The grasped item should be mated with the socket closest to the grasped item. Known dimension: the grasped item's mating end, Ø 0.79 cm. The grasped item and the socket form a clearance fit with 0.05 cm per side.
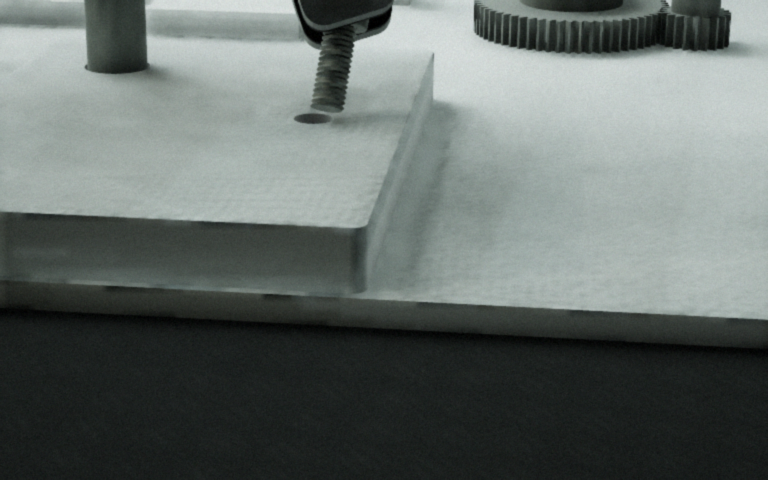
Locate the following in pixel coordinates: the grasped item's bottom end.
[327, 108]

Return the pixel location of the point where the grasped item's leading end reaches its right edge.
[343, 111]

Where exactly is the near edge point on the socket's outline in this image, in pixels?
[313, 123]

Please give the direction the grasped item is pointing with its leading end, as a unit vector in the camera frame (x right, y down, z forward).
[-0.16, 0.98, -0.13]

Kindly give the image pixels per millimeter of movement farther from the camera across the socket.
1.1

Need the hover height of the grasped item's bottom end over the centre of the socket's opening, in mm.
3 mm

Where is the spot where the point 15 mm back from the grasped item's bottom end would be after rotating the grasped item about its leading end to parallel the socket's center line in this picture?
[326, 45]

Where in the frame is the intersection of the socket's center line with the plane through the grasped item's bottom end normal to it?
[313, 107]

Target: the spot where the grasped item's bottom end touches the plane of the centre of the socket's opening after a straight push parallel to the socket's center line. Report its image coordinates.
[327, 119]

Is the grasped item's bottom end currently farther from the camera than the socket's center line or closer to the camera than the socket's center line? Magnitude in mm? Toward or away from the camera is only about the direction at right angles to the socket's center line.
Closer, 1 mm

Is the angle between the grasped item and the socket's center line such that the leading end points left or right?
Left

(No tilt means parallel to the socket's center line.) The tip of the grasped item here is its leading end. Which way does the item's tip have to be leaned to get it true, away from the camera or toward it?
Away

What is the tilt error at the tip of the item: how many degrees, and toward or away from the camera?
27° toward the camera
